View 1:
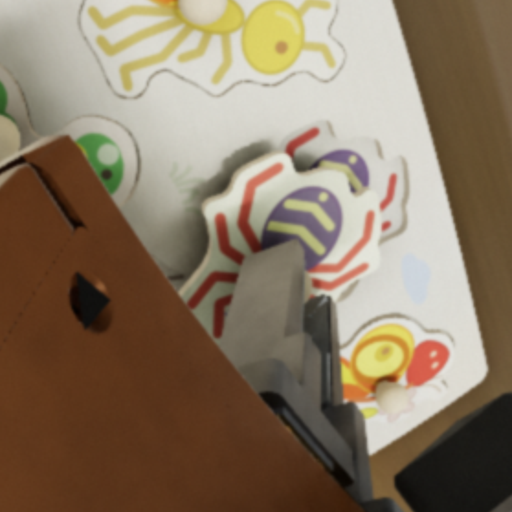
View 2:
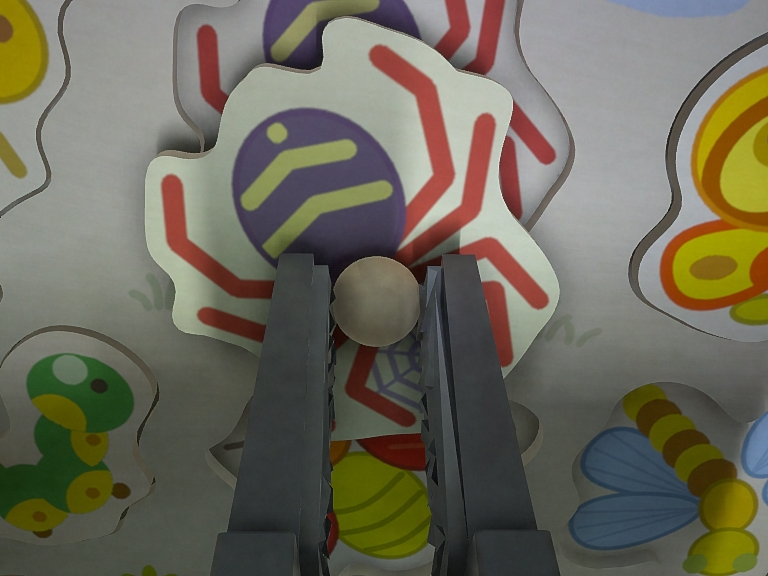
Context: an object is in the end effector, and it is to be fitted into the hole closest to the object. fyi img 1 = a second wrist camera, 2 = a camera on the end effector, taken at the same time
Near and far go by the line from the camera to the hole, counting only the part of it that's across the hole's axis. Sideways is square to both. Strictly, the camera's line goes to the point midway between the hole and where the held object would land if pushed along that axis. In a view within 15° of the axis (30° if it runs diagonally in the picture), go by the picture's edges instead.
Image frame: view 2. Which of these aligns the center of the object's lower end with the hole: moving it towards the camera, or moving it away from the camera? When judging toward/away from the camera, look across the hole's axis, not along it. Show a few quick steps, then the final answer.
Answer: View 2: leading end at (363, 248), hole at (385, 114)
View 1: leading end at (284, 258), hole at (325, 222)
Let g be the gap along the axis, d the offset away from view 2's camera, and s the offset to the right in view 2
s ≈ -5.7 mm
In view 2 it looks 18.4 mm out along the axis: 0.22 g + 0.97 d + 0.11 s = 18.4
In view 1 it looks -2.1 mm out along the axis: 0.53 g - 0.17 d + 0.83 s = -2.1
Solving: g = 10.5 mm, d = 17.2 mm
So: Towards
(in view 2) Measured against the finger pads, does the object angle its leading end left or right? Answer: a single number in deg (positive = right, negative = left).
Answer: -1
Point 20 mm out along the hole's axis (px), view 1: (353, 246)
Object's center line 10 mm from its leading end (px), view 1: (297, 272)
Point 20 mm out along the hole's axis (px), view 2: (392, 147)
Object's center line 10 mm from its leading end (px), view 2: (364, 273)
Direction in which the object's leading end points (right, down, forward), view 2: [-0.04, -0.41, 0.91]
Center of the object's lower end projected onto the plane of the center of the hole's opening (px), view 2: (361, 224)
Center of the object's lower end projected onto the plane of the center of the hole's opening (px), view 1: (272, 244)
